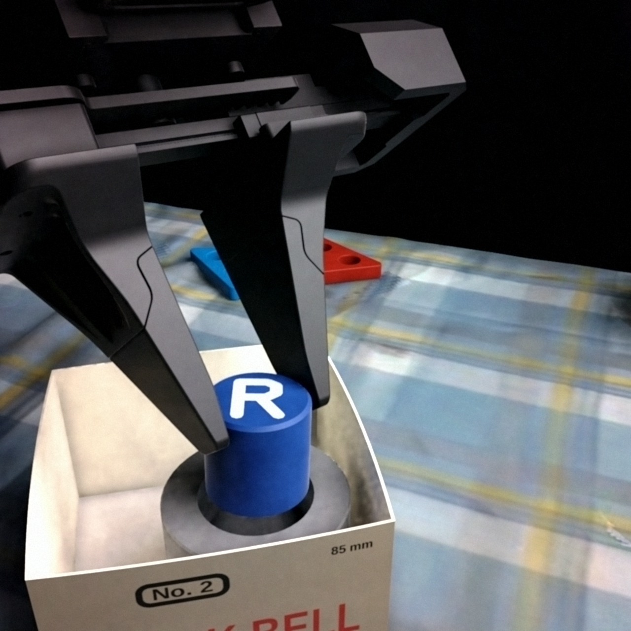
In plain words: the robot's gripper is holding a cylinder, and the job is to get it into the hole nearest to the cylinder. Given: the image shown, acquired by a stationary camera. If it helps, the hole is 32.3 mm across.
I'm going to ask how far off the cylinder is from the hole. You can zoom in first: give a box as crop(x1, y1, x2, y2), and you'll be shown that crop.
crop(170, 380, 400, 610)
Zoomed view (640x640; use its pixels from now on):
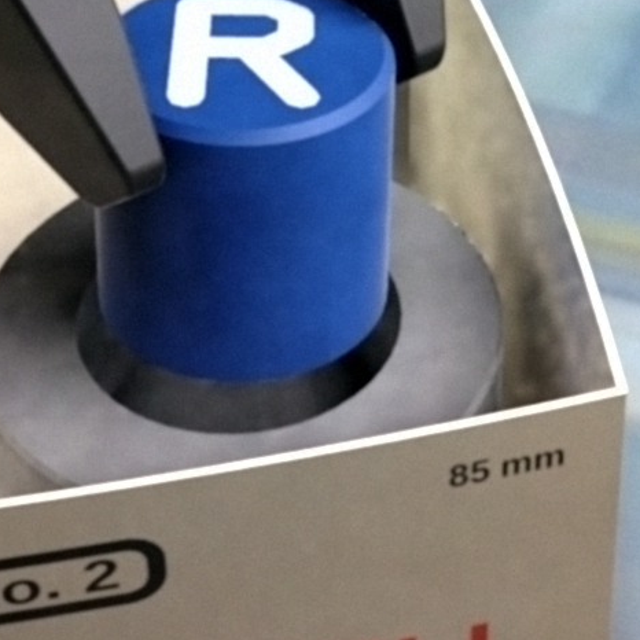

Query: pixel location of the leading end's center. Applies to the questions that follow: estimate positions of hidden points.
[243, 294]

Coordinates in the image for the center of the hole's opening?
[239, 315]

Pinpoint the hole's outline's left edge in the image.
[75, 326]

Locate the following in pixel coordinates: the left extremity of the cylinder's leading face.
[99, 299]

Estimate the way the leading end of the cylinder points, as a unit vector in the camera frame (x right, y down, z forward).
[-0.03, 0.89, 0.45]

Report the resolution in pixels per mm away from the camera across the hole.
7.0

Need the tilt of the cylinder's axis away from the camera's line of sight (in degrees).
51

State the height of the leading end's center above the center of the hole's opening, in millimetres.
3

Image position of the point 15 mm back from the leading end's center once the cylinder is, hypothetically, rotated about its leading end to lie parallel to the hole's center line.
[238, 175]

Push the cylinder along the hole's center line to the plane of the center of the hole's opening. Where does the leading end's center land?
[244, 315]

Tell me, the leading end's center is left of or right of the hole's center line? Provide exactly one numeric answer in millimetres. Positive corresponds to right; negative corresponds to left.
0

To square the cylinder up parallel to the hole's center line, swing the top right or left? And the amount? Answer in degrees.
2° left

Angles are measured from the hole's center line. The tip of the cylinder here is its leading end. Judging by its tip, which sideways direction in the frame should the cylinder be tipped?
Right

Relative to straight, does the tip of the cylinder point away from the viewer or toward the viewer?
toward

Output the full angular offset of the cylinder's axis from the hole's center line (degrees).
4
